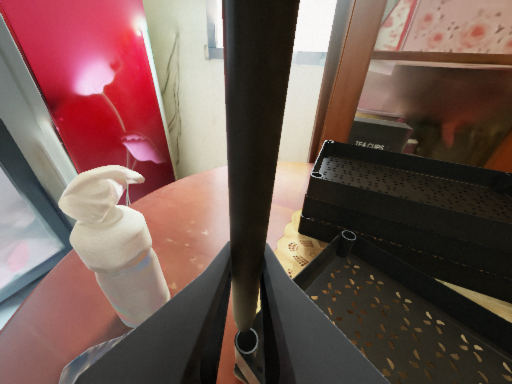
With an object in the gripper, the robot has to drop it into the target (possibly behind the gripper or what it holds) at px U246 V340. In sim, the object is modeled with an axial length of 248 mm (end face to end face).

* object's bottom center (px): (243, 322)
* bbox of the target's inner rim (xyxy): [237, 329, 256, 351]
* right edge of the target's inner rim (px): (256, 340)
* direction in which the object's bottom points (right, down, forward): [-0.06, 0.78, 0.62]
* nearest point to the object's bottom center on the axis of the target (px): (247, 336)
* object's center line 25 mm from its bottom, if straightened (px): (244, 304)
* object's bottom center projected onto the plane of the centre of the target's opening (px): (243, 325)
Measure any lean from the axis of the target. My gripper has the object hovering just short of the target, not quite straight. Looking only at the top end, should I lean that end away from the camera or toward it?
Away from the camera.
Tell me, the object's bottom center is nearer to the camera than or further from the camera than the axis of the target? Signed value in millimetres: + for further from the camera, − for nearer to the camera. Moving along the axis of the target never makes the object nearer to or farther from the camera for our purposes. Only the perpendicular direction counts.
+9.3
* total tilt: 5°
